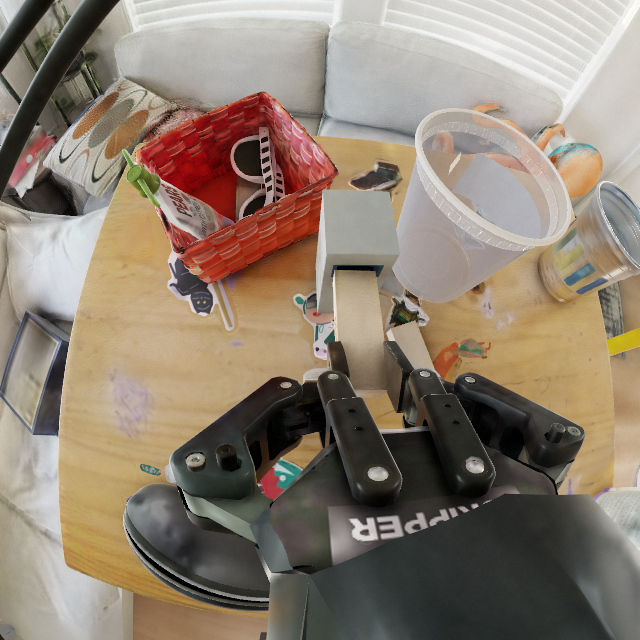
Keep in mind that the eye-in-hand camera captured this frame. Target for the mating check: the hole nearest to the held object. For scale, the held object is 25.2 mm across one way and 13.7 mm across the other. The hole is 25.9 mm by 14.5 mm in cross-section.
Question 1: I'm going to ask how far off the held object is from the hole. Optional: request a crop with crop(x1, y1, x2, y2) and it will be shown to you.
crop(230, 240, 450, 460)
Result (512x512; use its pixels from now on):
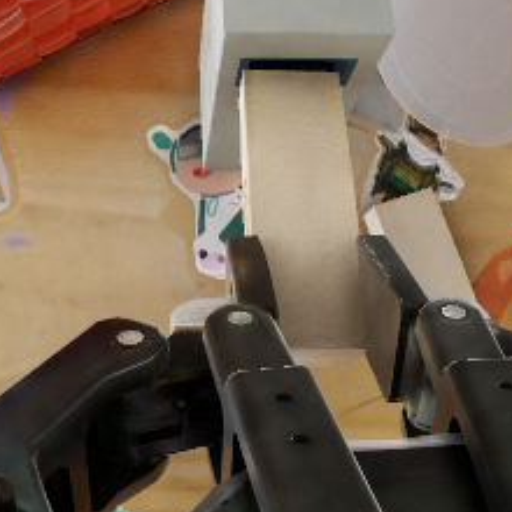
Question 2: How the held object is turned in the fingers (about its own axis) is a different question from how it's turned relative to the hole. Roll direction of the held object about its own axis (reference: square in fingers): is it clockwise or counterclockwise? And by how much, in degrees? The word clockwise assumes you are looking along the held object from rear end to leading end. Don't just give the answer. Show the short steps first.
Across its leading end, its midline runs from (240, 84) to (334, 87)
Square in the fingers, that would run from (240, 84) to (334, 87)
So it's rolled about 0°
Answer: 0°
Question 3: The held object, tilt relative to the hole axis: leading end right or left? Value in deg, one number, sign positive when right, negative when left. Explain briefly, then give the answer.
Leading end at (287, 85)
50 mm back along its center line: (302, 258)
If it were straight, that would be at (301, 272)
The difference has a component of 1.8 px right
At about 4.19 px/mm, that's 1.8 / 4.19 = 0.4 mm
Its rear end leans asin(0.4 / 50) = 0° that way
Answer: 0
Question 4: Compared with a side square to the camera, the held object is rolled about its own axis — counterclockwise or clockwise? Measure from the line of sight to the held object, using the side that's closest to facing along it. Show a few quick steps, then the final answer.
Across its leading end, its midline runs from (240, 84) to (334, 87)
Square to the camera, that would run from (240, 90) to (335, 81)
So it's rolled about 10° clockwise
Answer: clockwise
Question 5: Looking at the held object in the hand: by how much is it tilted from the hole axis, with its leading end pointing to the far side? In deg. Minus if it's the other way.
13
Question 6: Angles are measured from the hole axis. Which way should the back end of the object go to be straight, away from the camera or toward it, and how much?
Away from the camera, 13 degrees.
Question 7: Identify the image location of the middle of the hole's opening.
(295, 72)
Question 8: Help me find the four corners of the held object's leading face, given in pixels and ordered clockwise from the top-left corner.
(242, 68), (339, 71), (329, 102), (238, 100)
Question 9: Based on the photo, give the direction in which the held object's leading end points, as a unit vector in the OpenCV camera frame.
[-0.01, -0.87, 0.50]
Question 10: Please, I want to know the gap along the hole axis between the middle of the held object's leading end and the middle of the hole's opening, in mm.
3.7 mm
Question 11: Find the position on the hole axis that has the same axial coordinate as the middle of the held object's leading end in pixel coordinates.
(296, 85)
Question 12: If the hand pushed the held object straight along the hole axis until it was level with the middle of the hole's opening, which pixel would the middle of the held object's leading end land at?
(286, 73)
